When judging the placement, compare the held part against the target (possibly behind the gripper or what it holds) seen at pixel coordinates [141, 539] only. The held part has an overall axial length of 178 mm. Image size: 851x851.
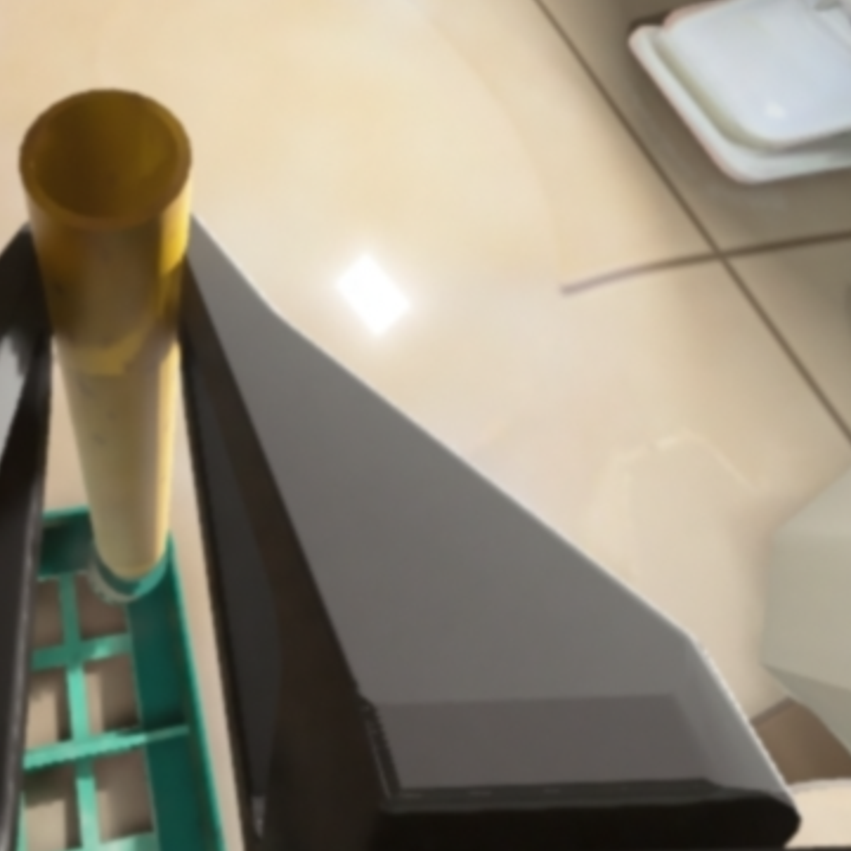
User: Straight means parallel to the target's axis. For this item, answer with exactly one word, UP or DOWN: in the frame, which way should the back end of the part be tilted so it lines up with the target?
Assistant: DOWN

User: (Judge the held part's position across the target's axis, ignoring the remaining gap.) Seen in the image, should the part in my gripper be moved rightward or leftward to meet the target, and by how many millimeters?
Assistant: Rightward, 4.5 mm

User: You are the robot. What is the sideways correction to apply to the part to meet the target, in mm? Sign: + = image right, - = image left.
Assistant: +4.5 mm

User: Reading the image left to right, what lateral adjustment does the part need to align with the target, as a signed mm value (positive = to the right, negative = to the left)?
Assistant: +4.5 mm

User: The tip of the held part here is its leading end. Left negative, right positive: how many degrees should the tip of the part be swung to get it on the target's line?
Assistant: -8.9°
